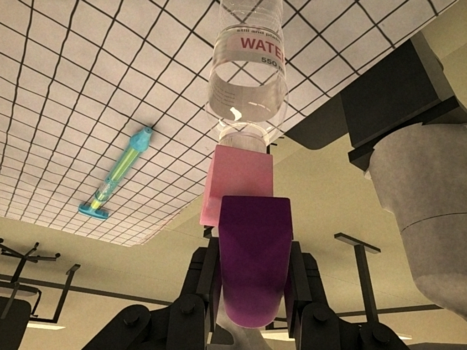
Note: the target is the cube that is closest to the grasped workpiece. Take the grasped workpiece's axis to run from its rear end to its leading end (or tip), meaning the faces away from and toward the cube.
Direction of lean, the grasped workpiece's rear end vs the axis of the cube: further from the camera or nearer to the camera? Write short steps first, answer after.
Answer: If it were straight, the grasped workpiece would be seen about 69° from end-on
It's seen about 56° from end-on
Its rear end leans 69 - 56 = 13° nearer to the camera, so its leading end points further from the camera
Answer: nearer

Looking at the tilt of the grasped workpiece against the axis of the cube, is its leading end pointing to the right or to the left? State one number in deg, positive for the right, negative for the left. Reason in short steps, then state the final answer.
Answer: Leading end at (253, 234)
30 mm back along its center line: (251, 290)
If it were straight, that would be at (252, 295)
The difference has a component of 1.3 px to the left
At about 2.17 px/mm, that's 1.3 / 2.17 = 0.6 mm
Its rear end leans asin(0.6 / 30) = 1° that way, so its leading end points to the right
Answer: 1

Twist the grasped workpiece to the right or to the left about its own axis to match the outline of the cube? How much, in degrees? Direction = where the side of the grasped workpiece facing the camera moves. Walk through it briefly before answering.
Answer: Across its leading end, its midline runs from (224, 233) to (283, 236)
Matched to the cube, that would run from (225, 228) to (281, 240)
So it's rolled about 15° to the left
Answer: 15° right
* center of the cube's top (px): (233, 217)
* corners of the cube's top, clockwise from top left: (208, 197), (274, 208), (254, 232), (198, 224)
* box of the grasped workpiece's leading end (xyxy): [221, 194, 290, 265]
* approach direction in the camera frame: [0.06, -0.84, 0.54]
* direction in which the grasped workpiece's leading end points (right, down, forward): [0.08, -0.70, 0.71]
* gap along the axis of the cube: 9.6 mm
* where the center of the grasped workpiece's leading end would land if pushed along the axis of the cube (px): (253, 218)
